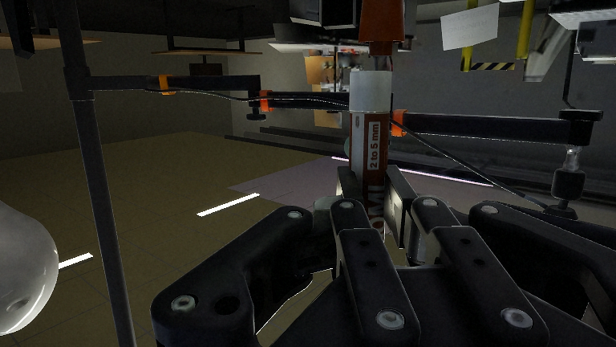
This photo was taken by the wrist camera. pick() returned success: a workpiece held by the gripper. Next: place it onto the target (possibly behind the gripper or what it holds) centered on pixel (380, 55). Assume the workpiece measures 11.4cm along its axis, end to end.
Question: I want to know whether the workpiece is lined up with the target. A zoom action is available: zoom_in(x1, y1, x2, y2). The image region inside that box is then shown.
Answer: zoom_in(320, 40, 420, 140)
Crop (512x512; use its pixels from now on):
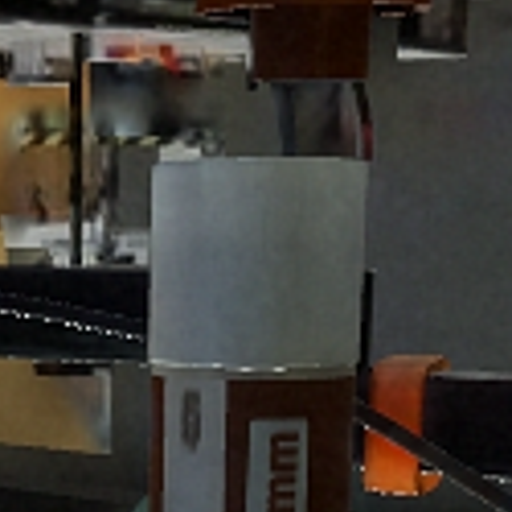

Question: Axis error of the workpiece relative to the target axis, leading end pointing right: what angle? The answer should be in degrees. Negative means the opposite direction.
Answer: 0

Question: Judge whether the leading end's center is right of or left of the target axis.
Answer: left

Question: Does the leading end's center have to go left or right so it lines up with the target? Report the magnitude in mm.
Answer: 3.9 mm right

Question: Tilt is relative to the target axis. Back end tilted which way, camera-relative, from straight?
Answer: Toward the camera.

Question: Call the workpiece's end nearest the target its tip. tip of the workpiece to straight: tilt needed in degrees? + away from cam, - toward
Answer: -3°

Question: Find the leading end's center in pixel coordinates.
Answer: (258, 161)

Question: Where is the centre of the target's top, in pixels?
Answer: (309, 81)

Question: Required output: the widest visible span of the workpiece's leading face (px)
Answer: 215

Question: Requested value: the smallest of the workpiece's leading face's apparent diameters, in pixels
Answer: 10

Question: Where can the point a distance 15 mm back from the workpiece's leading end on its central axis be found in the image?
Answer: (253, 344)

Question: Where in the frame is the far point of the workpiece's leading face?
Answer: (260, 166)

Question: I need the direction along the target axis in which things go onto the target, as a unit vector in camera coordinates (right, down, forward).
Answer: [-0.02, -0.96, -0.27]

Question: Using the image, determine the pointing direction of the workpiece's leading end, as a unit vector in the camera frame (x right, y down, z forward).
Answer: [-0.01, -0.97, -0.23]

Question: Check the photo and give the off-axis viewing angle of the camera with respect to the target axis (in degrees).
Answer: 88

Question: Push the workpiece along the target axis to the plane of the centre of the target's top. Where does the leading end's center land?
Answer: (261, 84)

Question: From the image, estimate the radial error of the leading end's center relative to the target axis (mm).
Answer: 6.1
